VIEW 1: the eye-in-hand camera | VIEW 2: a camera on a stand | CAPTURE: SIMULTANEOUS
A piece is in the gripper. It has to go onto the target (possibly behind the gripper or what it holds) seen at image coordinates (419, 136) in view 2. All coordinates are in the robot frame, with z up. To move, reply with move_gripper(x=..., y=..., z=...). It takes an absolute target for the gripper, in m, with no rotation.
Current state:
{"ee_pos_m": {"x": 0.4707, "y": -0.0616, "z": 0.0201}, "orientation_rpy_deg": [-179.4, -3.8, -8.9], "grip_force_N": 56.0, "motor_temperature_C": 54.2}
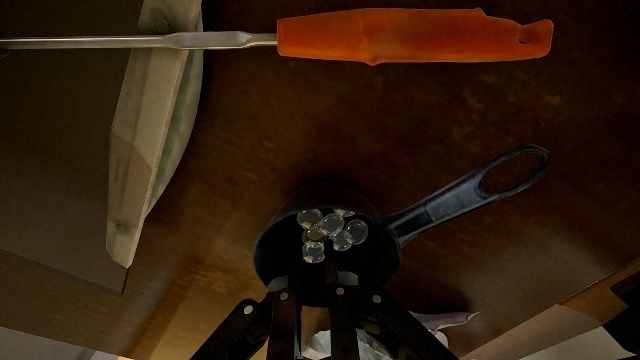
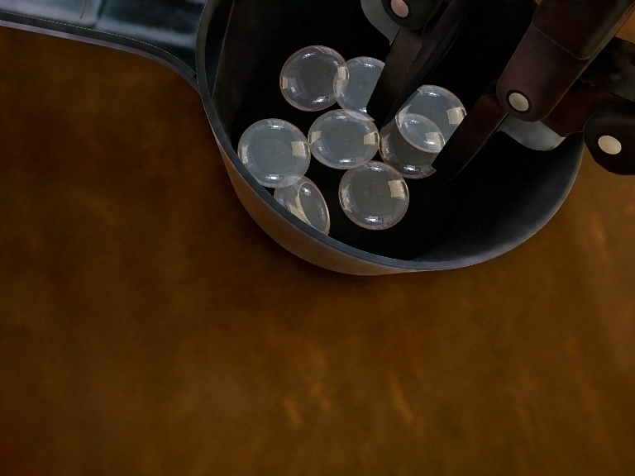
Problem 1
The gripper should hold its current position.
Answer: move_gripper(x=0.4707, y=-0.0616, z=0.0201)
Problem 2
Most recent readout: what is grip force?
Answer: 56.0 N
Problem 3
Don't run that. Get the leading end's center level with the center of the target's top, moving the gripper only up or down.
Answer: move_gripper(x=0.4707, y=-0.0616, z=0.0147)
